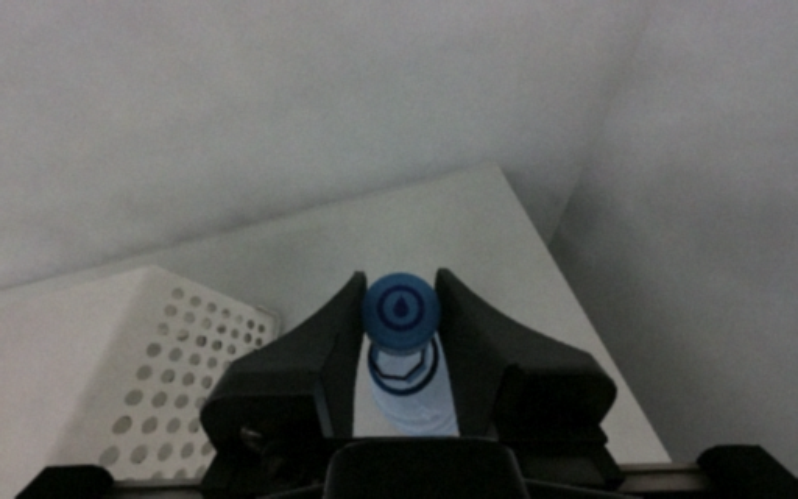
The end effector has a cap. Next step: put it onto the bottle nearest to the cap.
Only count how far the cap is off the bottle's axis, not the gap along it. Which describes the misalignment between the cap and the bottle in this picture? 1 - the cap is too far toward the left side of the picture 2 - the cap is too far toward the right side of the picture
2
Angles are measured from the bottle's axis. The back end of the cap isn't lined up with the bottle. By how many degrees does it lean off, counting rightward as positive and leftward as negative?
+12.9°
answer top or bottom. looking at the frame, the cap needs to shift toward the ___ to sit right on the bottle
bottom
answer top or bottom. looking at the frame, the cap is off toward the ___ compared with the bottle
top
